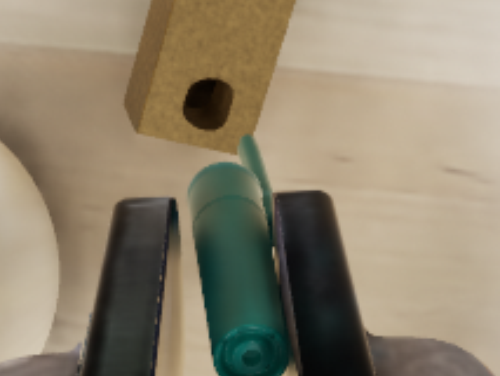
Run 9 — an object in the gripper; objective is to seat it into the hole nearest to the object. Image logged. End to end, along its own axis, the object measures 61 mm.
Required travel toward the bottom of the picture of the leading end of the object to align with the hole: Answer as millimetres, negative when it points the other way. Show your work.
Leading end at [246, 142], hole at [207, 104]
Gap along the axis ≈ 32.5 mm
Pushed straight in, it lands at [204, 84]
Its miss has a component of 19.5 px toward the top of the picture
Scale that way ≈ 5.32 px/mm
Offset = 19.5 / 5.32 = 3.7 mm
Final answer: 3.7
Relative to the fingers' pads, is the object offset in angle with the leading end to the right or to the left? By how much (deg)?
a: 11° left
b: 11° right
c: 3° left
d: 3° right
c
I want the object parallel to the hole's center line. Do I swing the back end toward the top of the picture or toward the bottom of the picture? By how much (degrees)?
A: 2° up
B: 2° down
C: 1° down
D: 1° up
A
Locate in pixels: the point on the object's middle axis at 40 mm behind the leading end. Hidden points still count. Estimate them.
[272, 265]
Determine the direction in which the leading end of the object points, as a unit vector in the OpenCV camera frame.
[-0.10, -0.38, 0.92]
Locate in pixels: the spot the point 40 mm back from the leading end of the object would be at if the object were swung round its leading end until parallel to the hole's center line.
[326, 252]
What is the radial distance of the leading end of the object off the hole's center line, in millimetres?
3.7 mm
